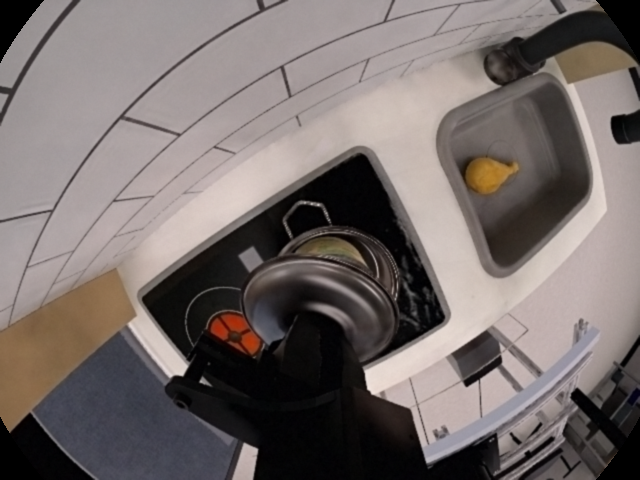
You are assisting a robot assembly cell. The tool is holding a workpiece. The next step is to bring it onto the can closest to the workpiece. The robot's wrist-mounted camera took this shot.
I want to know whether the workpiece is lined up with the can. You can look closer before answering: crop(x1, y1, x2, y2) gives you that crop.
crop(230, 190, 460, 420)
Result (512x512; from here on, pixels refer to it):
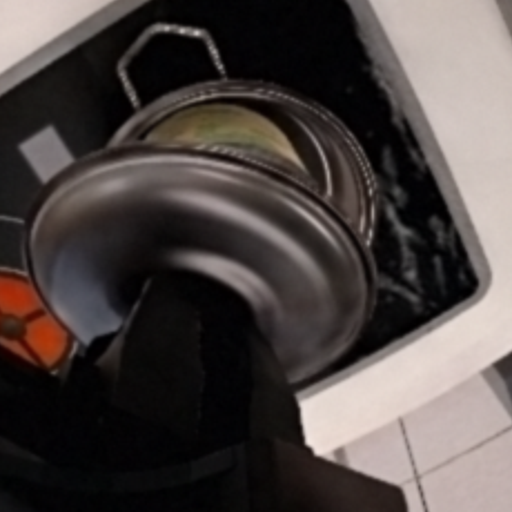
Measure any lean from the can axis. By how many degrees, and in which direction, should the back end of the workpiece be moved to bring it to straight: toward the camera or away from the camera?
17°, toward the camera
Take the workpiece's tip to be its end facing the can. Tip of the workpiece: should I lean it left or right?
Left.
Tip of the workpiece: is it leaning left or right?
Right.
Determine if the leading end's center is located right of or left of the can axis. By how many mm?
Left, 8.2 mm
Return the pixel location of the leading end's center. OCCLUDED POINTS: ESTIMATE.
(192, 291)
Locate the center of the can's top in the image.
(222, 254)
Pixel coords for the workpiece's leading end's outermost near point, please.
(170, 137)
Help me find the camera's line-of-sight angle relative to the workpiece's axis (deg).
49 degrees
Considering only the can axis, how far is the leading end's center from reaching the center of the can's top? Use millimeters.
20.3 mm
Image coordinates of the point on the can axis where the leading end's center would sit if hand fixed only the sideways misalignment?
(225, 290)
